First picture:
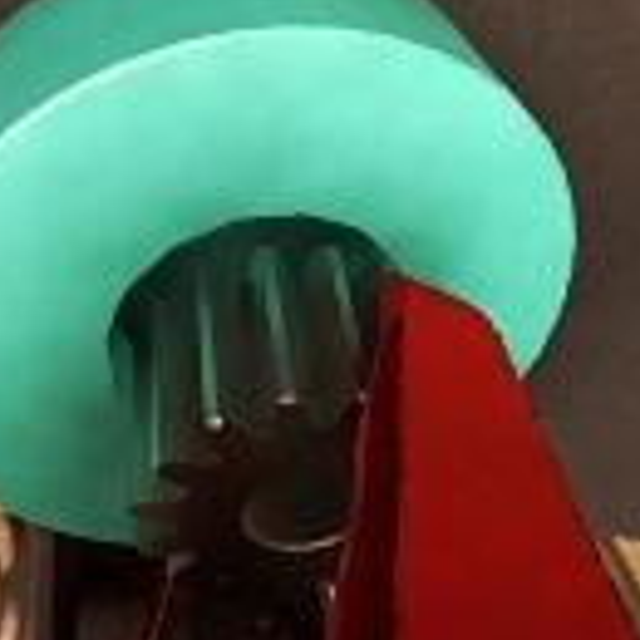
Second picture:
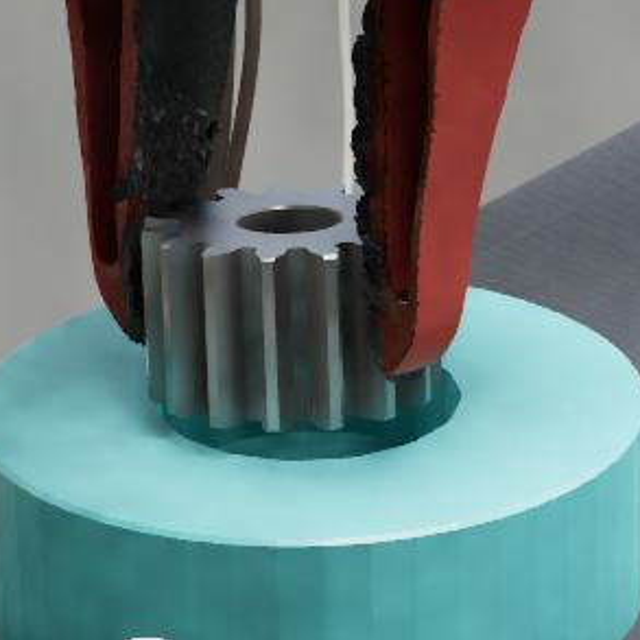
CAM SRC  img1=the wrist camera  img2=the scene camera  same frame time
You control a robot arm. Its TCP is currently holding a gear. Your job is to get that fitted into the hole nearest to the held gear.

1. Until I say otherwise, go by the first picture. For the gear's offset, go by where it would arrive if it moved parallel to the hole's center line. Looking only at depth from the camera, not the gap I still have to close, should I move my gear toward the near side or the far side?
Toward the near side.
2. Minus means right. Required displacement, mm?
2.2 mm
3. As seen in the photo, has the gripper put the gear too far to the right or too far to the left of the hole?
It has put it too far to the right.
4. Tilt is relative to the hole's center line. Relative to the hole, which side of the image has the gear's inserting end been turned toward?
Right
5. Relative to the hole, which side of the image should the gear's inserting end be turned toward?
Left
